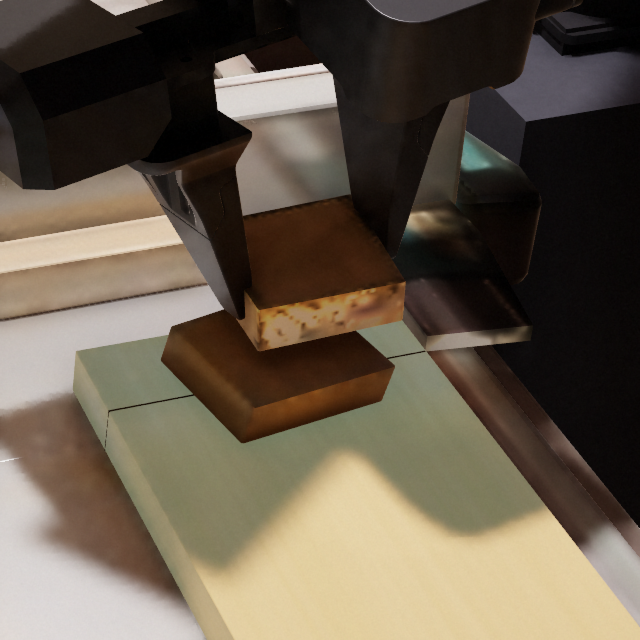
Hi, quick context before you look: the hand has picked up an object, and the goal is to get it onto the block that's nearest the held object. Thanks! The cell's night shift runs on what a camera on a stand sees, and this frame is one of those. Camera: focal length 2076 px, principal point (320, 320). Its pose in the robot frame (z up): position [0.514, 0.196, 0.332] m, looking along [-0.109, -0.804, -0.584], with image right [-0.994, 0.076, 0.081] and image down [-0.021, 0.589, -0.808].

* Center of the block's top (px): (282, 344)
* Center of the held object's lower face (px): (302, 293)
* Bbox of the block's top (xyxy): [168, 280, 397, 414]
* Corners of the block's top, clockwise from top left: (168, 324), (303, 280), (397, 364), (258, 414)
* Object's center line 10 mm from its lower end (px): (303, 265)
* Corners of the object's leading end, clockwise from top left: (199, 263), (349, 234), (405, 323), (246, 355)
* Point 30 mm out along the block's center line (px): (290, 257)
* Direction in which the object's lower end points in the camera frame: [-0.01, 0.80, 0.60]
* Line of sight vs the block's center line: 53°
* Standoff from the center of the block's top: 7 mm
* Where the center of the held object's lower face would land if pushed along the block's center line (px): (300, 314)
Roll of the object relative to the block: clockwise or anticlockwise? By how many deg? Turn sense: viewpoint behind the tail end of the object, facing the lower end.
15° clockwise
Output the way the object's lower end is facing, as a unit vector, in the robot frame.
[-0.07, -0.01, -1.00]
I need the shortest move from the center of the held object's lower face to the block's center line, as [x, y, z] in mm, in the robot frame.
[6.2, 14.7, 0.0]
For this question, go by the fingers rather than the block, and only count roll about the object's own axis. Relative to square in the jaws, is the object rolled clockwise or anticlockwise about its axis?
Clockwise
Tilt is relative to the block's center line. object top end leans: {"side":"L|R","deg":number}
{"side":"L","deg":4}
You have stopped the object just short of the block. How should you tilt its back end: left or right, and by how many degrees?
Right, 4°
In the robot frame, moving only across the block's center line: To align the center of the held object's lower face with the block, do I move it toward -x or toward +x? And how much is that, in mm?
6 mm +x
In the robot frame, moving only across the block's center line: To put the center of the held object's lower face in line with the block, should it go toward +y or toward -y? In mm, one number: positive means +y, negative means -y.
15
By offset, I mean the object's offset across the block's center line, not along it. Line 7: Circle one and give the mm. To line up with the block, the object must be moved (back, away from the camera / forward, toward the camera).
Forward, toward the camera, 15 mm
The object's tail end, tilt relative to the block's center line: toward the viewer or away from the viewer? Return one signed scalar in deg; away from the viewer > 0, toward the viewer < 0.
-1
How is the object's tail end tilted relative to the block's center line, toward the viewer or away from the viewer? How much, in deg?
1° toward
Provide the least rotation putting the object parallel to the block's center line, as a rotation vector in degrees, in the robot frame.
[1, -4, 0]
